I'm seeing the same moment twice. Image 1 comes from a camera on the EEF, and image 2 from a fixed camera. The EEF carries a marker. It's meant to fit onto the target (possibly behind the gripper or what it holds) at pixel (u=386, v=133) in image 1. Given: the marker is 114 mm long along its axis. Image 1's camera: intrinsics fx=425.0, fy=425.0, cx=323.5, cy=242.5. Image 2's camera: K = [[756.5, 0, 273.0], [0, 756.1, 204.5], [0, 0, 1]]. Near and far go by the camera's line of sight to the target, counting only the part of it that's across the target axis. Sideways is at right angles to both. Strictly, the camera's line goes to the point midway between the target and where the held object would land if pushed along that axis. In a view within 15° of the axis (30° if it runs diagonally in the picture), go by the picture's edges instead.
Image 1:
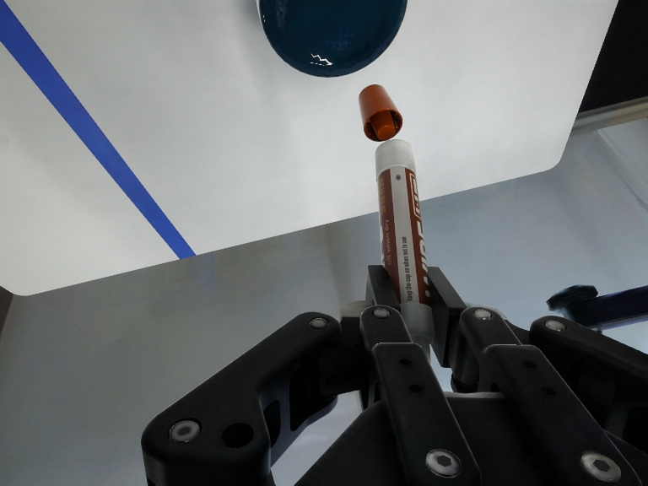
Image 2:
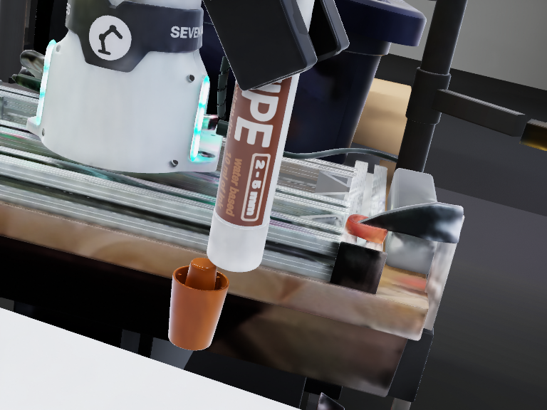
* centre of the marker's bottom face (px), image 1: (393, 153)
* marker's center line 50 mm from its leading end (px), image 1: (402, 241)
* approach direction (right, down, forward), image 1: [-0.15, -0.79, 0.60]
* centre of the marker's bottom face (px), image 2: (234, 256)
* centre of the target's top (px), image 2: (204, 262)
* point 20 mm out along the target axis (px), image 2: (214, 205)
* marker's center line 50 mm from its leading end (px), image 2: (260, 115)
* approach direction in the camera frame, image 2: [-0.20, 0.93, 0.32]
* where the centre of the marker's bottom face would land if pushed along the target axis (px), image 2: (231, 268)
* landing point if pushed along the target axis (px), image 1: (391, 147)

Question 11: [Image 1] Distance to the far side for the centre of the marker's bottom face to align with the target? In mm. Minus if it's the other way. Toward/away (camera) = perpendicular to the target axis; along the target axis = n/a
-9

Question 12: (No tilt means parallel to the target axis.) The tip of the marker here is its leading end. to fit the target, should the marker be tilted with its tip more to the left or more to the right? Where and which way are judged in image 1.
left

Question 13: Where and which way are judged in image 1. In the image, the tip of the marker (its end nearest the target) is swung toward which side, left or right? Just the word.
right
